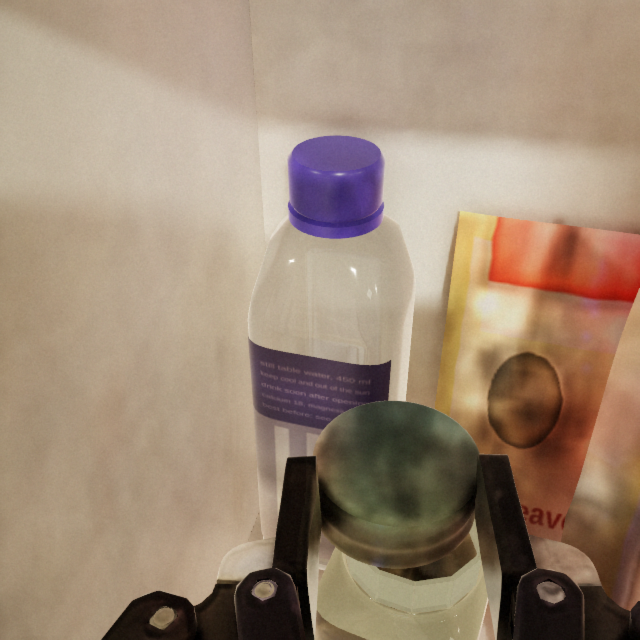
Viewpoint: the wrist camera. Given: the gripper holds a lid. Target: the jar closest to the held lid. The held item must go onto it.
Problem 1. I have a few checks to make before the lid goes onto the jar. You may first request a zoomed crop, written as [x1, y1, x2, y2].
[190, 300, 530, 640]
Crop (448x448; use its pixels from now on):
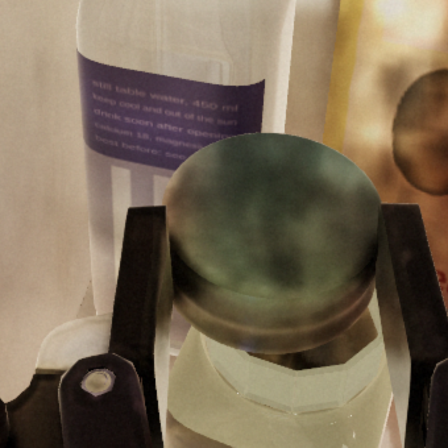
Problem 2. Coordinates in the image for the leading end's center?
(267, 259)
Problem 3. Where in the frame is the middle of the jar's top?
(296, 292)
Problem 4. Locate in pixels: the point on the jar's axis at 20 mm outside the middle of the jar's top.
(303, 226)
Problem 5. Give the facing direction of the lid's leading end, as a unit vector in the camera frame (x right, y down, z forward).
[0.02, 0.82, 0.57]
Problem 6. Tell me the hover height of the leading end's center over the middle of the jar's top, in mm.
6.5
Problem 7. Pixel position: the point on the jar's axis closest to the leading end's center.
(298, 271)
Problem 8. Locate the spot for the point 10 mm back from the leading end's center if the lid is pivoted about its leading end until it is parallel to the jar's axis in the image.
(269, 227)
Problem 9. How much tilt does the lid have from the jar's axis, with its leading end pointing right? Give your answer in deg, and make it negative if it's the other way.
+1
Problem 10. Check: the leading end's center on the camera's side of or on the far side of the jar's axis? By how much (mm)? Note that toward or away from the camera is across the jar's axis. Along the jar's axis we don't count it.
2.0 mm to the far side
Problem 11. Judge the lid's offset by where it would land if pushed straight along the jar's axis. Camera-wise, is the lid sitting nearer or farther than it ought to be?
farther
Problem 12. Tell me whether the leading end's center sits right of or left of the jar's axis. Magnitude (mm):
6.6 mm left
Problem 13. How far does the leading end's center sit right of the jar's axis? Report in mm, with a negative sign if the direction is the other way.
-6.6
